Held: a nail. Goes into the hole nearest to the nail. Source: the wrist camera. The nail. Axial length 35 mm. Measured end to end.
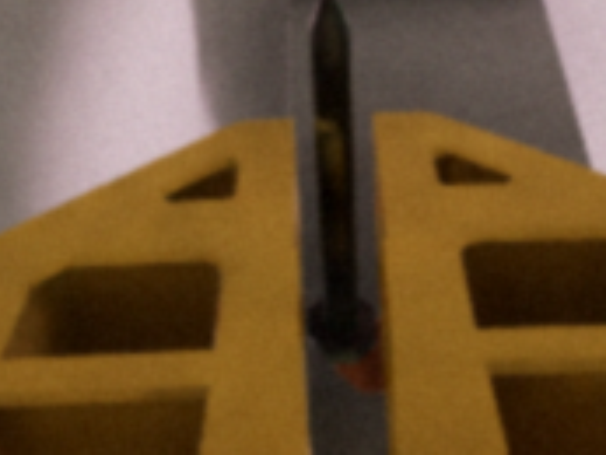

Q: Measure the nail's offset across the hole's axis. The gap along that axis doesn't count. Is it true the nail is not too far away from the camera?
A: Yes
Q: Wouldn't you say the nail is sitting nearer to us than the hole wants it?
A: Yes
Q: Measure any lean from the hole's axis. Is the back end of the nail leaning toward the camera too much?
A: No
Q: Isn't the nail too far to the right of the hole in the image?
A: No
